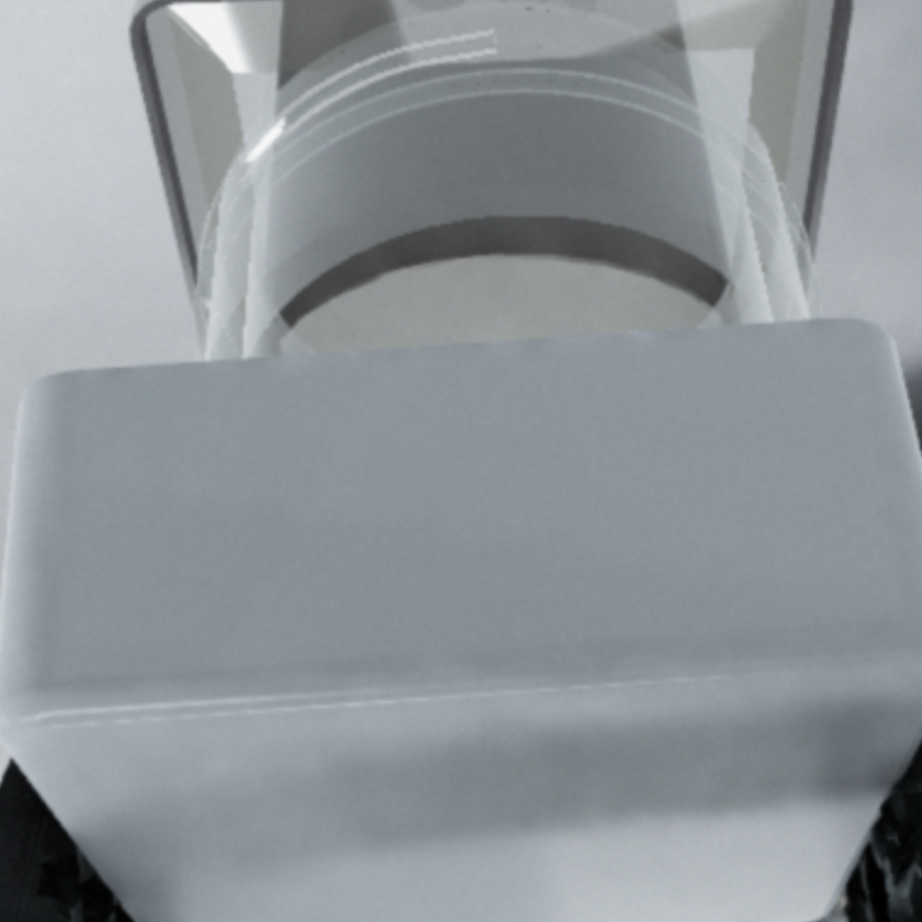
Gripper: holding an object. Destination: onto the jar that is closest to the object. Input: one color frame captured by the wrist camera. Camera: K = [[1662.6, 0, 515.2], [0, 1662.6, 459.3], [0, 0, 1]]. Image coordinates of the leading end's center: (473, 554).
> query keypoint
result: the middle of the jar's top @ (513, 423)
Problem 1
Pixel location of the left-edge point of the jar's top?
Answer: (204, 441)
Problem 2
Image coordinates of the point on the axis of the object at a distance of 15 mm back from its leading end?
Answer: (485, 727)
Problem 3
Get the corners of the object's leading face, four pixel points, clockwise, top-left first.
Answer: (3, 372), (905, 310), (789, 676), (174, 722)
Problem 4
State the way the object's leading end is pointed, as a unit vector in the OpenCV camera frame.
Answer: [-0.08, -0.85, 0.52]
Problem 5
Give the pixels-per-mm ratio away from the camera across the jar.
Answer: 7.9
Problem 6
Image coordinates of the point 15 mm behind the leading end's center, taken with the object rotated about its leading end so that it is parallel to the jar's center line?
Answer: (480, 712)
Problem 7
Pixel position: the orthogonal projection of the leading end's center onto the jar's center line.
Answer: (520, 531)
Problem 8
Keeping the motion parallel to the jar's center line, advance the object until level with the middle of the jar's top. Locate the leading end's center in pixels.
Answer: (468, 445)
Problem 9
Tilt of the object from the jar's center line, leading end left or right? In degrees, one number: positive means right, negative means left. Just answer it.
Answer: -1.1
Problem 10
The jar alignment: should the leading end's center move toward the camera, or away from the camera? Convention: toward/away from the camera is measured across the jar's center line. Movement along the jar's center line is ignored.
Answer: Toward
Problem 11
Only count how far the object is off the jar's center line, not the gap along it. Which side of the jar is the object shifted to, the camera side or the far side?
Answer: The far side, 2.5 mm.
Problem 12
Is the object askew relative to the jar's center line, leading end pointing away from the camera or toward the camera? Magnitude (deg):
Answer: 9.5° toward
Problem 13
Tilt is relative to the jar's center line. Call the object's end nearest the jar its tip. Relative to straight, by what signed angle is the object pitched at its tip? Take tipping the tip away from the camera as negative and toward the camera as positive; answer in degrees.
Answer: +9.5°
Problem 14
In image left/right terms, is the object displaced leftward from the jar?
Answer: Yes
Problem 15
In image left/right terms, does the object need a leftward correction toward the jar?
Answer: No
